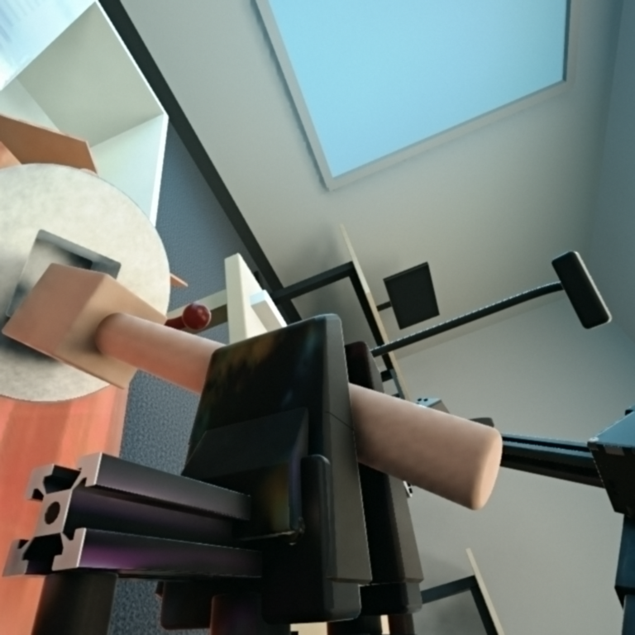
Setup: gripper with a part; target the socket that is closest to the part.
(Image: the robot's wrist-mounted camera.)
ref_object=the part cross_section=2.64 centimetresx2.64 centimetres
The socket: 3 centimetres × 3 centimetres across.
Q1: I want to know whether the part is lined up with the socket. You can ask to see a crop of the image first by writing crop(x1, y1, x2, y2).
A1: crop(0, 150, 310, 460)
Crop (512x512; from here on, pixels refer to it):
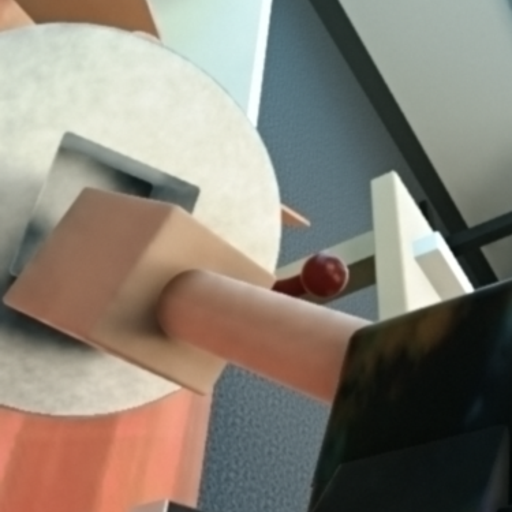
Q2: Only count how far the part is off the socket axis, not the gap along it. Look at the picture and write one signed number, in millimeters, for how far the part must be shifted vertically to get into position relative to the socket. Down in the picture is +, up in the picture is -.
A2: -10 mm
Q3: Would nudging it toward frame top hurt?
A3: No
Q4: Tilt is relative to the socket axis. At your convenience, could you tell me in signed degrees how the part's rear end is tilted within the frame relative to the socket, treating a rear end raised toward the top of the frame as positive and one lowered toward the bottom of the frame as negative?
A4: -2°
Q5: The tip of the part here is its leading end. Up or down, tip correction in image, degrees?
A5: Down 2°
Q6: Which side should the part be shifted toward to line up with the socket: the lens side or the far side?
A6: the far side
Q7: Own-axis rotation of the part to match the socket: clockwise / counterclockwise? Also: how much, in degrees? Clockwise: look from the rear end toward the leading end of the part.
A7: 13° counterclockwise
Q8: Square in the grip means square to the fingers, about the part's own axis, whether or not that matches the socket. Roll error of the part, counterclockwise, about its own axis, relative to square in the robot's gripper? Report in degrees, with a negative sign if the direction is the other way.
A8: -2
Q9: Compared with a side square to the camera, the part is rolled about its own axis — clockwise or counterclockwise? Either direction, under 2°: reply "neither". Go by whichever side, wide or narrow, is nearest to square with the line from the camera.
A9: Clockwise
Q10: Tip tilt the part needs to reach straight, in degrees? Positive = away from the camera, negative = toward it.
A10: +4°
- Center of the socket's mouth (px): [113, 227]
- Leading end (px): [102, 274]
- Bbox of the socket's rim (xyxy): [7, 129, 201, 313]
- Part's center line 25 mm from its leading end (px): [169, 297]
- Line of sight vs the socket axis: 23°
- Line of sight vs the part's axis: 28°
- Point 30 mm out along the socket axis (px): [186, 238]
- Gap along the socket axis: 4 mm
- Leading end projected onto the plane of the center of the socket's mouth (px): [94, 272]
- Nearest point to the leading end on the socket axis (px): [121, 228]
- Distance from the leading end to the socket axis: 10 mm
